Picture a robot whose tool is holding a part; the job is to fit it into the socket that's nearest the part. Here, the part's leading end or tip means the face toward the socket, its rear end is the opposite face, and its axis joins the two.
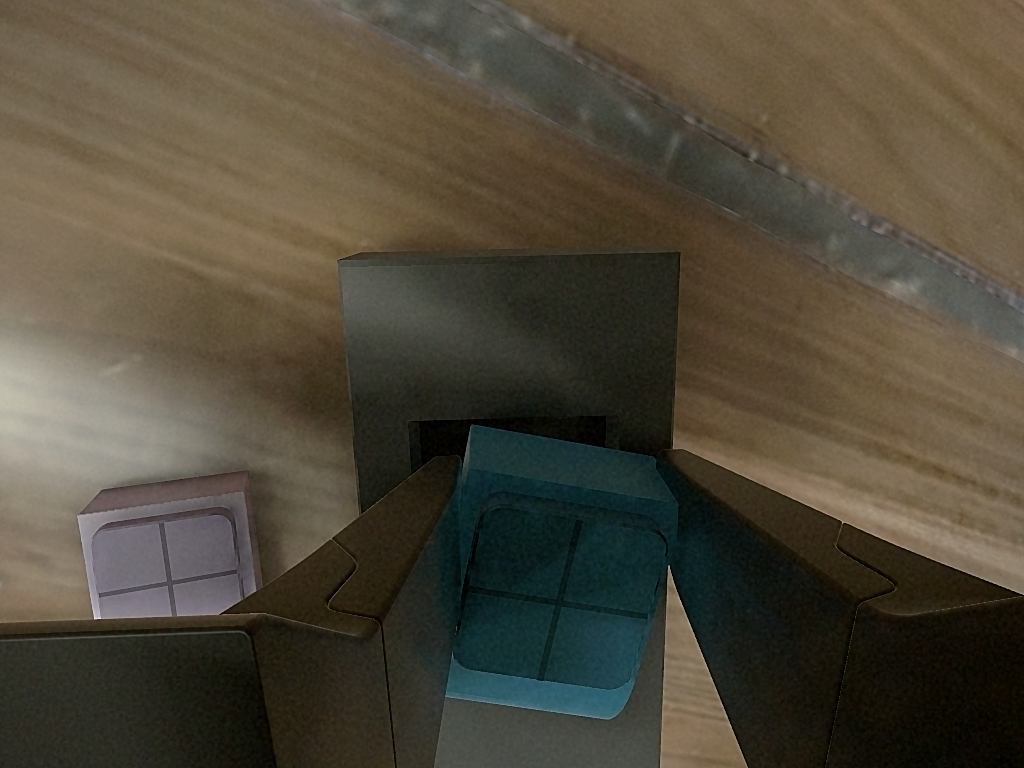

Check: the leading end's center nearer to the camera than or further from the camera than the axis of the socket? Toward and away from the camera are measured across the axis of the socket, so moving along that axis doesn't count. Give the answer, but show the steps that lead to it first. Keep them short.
Leading end at [534, 565], socket at [516, 556]
Gap along the axis ≈ 1.0 mm
Pushed straight in, it lands at [534, 562]
Its miss has a component of 6.9 px further from the camera
Scale that way ≈ 5.08 px/mm
Offset = 6.9 / 5.08 = 1.4 mm
Answer: Further
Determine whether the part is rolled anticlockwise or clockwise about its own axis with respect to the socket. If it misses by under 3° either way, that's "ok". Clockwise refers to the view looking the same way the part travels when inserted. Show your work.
Across its leading end, its midline runs from [446, 550] to [621, 578]
Matched to the socket, that would run from [445, 568] to [623, 561]
So it's rolled about 13° clockwise
Answer: Clockwise
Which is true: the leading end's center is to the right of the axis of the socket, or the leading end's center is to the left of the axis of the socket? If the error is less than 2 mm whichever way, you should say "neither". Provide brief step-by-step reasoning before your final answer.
Leading end at [534, 565], socket at [516, 556]
Gap along the axis ≈ 1.0 mm
Pushed straight in, it lands at [534, 562]
Its miss has a component of 17.0 px to the right
Scale that way ≈ 5.63 px/mm
Offset = 17.0 / 5.63 = 3.0 mm
Answer: Right
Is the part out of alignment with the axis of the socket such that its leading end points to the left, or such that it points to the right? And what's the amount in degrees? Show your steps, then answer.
Leading end at [534, 565]
20 mm back along its center line: [544, 635]
If it were straight, that would be at [541, 634]
The difference has a component of 2.5 px to the right
At about 6.76 px/mm, that's 2.5 / 6.76 = 0.4 mm
Its rear end leans asin(0.4 / 20) = 1° that way, so its leading end points to the left
Answer: 1° left
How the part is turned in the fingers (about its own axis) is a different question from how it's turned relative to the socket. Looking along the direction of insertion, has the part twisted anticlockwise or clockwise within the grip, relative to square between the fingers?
clockwise
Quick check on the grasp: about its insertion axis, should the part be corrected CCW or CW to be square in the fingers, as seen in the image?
CCW
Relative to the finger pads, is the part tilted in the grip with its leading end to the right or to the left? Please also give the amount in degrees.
0°
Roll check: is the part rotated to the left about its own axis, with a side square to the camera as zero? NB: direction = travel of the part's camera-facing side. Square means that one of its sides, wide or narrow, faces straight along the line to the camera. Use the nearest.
No
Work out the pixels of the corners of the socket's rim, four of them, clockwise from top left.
[407, 421], [619, 415], [614, 677], [424, 683]
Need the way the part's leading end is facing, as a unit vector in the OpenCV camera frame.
[-0.04, -0.26, 0.96]
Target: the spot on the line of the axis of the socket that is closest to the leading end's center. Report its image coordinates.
[517, 559]
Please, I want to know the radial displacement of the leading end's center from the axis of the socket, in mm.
3.3
